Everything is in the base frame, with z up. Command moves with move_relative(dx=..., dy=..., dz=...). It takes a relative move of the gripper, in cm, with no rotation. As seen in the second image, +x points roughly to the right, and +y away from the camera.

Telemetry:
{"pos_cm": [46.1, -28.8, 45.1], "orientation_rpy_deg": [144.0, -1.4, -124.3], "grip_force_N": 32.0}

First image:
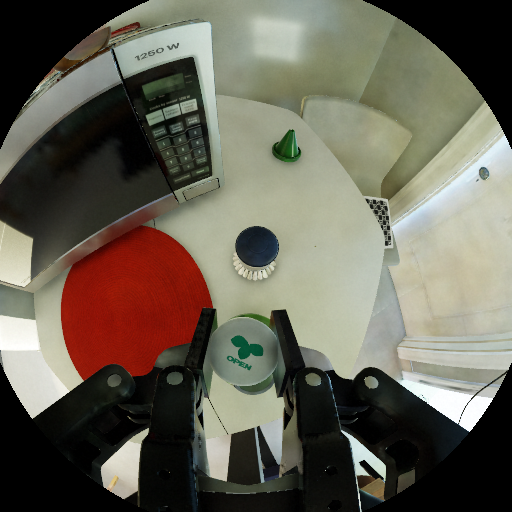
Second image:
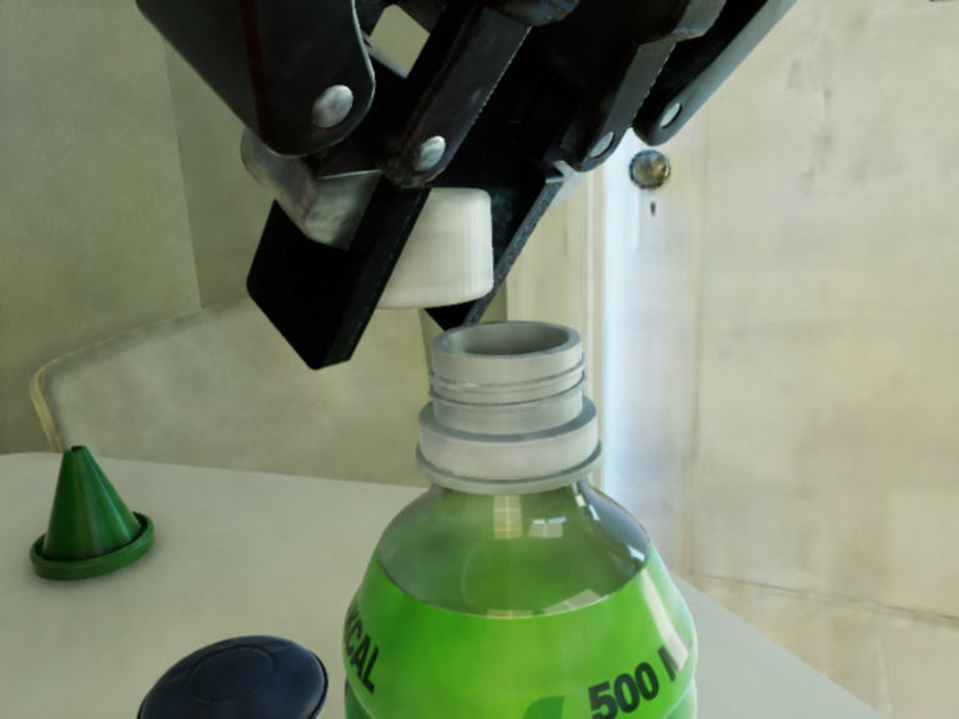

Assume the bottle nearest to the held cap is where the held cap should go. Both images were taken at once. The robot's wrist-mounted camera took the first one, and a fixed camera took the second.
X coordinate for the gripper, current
46.1 cm
